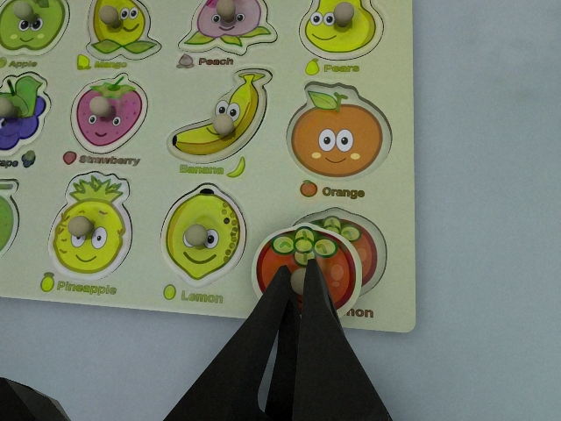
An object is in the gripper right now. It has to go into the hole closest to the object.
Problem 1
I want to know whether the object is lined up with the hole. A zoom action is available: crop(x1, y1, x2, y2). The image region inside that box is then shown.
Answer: crop(210, 131, 500, 421)
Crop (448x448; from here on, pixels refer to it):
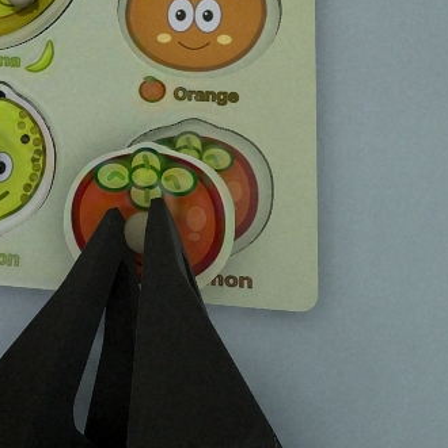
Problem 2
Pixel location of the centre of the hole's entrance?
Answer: (191, 190)
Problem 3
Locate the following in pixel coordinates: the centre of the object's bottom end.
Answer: (147, 218)
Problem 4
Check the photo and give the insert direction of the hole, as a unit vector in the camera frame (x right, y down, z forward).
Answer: [0.10, 0.19, 0.98]
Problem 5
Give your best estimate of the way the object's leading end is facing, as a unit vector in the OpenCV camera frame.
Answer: [0.30, 0.07, 0.95]
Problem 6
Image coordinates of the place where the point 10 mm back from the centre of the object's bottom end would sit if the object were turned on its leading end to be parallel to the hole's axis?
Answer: (146, 218)
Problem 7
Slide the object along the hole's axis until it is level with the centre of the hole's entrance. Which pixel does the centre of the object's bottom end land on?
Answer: (148, 218)
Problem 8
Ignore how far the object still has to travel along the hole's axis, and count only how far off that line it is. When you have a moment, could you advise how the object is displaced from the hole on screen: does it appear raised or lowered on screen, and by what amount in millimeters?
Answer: Lowered, 9.3 mm
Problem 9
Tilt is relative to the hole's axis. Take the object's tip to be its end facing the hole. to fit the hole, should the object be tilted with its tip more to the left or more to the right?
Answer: left
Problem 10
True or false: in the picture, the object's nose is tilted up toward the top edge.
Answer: True
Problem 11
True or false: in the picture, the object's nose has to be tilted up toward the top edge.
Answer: False
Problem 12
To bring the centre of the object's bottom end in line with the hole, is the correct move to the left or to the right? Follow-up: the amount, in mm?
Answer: right, 15.1 mm
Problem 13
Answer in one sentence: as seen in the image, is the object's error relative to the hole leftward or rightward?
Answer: Its error is leftward.
